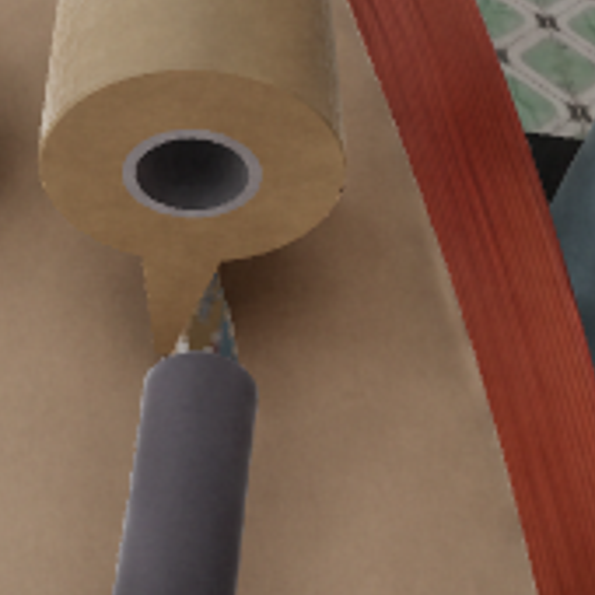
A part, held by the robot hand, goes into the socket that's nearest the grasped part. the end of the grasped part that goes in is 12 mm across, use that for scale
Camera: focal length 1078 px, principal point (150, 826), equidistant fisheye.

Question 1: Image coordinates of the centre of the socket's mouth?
(192, 175)
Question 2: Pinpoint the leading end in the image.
(216, 274)
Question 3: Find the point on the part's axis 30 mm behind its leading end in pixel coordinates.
(188, 491)
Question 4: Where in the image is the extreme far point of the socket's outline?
(192, 210)
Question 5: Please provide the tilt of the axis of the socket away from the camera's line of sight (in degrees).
48 deg
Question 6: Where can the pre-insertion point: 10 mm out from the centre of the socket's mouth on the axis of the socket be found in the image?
(190, 238)
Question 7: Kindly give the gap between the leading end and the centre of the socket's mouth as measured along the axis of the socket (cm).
1.39 cm
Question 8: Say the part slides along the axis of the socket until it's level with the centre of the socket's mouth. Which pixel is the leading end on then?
(217, 185)
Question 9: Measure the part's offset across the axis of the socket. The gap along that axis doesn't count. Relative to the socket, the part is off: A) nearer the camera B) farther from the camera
B
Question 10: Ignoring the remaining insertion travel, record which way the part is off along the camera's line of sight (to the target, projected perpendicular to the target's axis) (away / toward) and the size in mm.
Away, 1.8 mm
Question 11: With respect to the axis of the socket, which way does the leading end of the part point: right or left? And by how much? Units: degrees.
right, 5 deg
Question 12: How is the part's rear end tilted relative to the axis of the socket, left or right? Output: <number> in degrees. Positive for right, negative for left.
-5
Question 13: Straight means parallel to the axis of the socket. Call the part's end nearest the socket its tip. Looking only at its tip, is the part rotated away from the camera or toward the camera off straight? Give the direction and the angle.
Away from the camera, 7°
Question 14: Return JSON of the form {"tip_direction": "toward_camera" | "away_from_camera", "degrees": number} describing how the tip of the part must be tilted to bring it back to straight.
{"tip_direction": "toward_camera", "degrees": 7}
